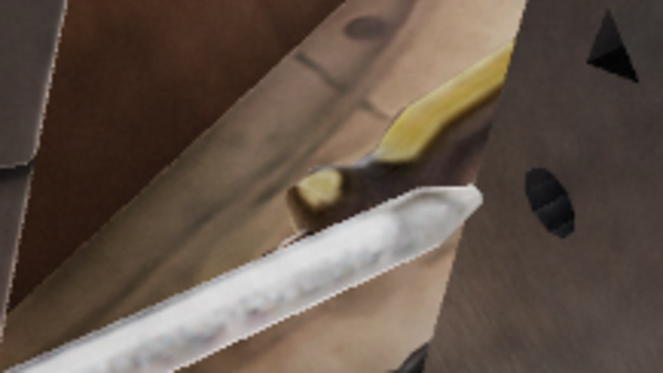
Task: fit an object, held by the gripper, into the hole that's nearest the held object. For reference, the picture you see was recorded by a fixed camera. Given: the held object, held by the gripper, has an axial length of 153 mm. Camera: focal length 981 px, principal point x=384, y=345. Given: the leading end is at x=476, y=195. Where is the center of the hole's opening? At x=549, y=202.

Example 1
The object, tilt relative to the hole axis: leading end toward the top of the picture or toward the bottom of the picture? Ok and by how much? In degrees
3 degrees down
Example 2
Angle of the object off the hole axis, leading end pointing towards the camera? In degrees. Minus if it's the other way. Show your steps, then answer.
If it were straight, the object would be seen about 64° from end-on
It's seen about 61° from end-on
Its back end leans 64 - 61 = 3° nearer to the camera, so its leading end points further from the camera
So: -3
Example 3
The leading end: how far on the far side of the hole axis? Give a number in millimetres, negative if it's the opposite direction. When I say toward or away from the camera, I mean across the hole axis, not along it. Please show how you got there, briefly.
Leading end at x=476, y=195, hole at x=549, y=202
Gap along the axis ≈ 7.2 mm
Pushed straight in, it lands at x=549, y=157
Its miss has a component of 21.0 px nearer to the camera
Scale that way ≈ 6.35 px/mm
Offset = 21.0 / 6.35 = 3.3 mm
So: -3.3
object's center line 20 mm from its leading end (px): x=241, y=298
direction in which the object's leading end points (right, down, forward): [0.84, -0.41, 0.35]
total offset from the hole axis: 4.6 mm
